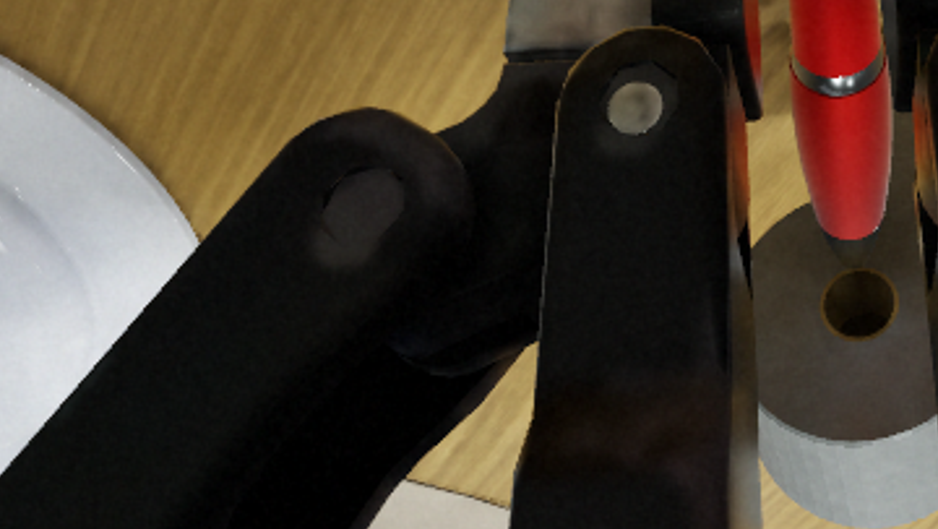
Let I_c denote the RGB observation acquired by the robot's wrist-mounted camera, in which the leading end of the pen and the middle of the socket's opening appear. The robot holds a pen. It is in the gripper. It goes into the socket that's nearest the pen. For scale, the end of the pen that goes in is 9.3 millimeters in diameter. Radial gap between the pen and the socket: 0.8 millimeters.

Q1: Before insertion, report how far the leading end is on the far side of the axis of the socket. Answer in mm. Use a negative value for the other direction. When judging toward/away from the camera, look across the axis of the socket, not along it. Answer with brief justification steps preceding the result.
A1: Leading end at [853, 257], socket at [859, 303]
Gap along the axis ≈ 4.6 mm
Pushed straight in, it lands at [857, 275]
Its miss has a component of 27.8 px farther from the camera
Scale that way ≈ 5.89 px/mm
Offset = 27.8 / 5.89 = 4.7 mm
Final answer: 4.7
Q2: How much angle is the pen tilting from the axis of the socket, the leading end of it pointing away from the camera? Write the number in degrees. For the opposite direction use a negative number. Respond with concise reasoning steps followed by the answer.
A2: If it were straight, the pen would be seen about 35° from end-on
It's seen about 28° from end-on
Its back end leans 35 - 28 = 7° closer to the camera, so its leading end points farther from the camera
Final answer: 7
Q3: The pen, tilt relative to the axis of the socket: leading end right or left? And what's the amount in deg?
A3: 3 deg left
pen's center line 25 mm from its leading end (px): [846, 168]
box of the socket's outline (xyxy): [823, 271, 894, 337]
